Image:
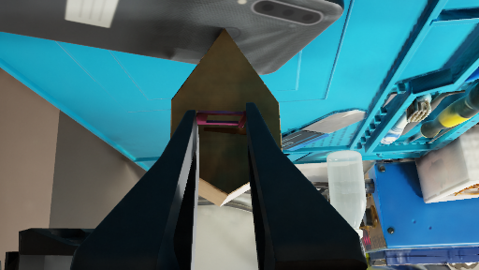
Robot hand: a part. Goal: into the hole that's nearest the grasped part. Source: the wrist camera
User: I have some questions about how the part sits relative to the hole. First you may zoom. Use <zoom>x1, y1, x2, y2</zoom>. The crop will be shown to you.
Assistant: <zoom>160, 60, 280, 180</zoom>
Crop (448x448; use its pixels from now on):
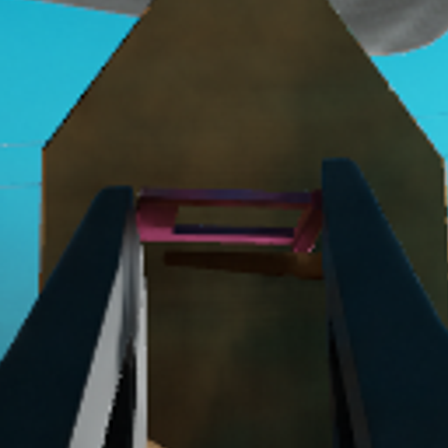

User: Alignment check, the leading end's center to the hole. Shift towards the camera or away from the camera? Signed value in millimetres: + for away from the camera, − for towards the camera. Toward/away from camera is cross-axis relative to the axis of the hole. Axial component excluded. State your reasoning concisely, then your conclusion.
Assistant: Leading end at (221, 242), hole at (251, 265)
Gap along the axis ≈ 11.1 mm
Pushed straight in, it lands at (209, 274)
Its miss has a component of 23.2 px towards the camera
Scale that way ≈ 8.47 px/mm
Offset = 23.2 / 8.47 = 2.7 mm
Answer: 2.7
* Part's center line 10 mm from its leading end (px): (233, 209)
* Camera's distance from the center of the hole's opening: 17.8 cm
